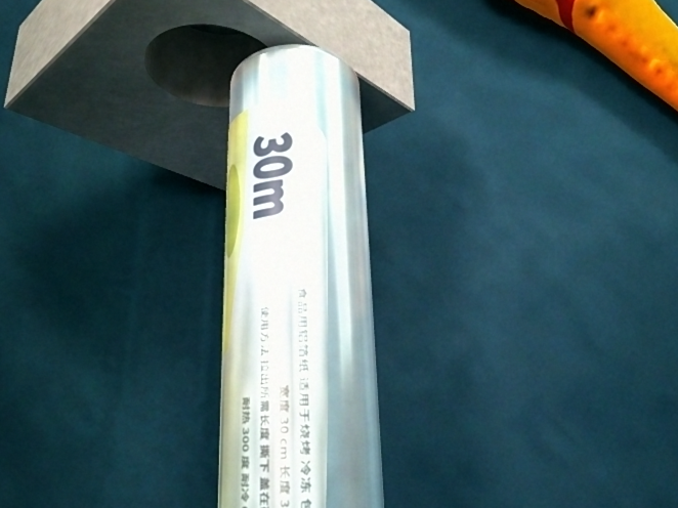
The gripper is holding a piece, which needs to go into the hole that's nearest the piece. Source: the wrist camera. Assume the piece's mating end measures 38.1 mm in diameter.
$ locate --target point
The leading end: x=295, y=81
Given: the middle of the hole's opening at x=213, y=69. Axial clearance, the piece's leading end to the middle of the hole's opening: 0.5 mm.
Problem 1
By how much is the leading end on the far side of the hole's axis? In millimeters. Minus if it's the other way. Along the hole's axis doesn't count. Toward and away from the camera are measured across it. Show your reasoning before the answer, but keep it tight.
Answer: Leading end at x=295, y=81, hole at x=213, y=69
Gap along the axis ≈ 0.5 mm
Pushed straight in, it lands at x=295, y=80
Its miss has a component of 5.0 px to the far side
Scale that way ≈ 2.04 px/mm
Offset = 5.0 / 2.04 = 2.5 mm
So: +2.5

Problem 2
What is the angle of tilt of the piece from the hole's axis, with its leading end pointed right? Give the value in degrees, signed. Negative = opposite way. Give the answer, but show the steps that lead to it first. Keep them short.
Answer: Leading end at x=295, y=81
50 mm back along its center line: x=297, y=238
If it were straight, that would be at x=293, y=239
The difference has a component of 3.6 px right
At about 3.7 px/mm, that's 3.6 / 3.7 = 1.0 mm
Its back end leans asin(1.0 / 50) = 1° that way, so its leading end points left
So: -1

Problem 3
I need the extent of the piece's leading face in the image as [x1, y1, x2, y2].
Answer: [232, 40, 357, 116]

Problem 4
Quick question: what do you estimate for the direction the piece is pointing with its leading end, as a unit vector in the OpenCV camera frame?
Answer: [-0.03, -0.94, 0.34]

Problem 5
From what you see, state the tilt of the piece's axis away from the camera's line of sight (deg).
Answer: 55

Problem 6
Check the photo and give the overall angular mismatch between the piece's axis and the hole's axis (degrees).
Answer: 1
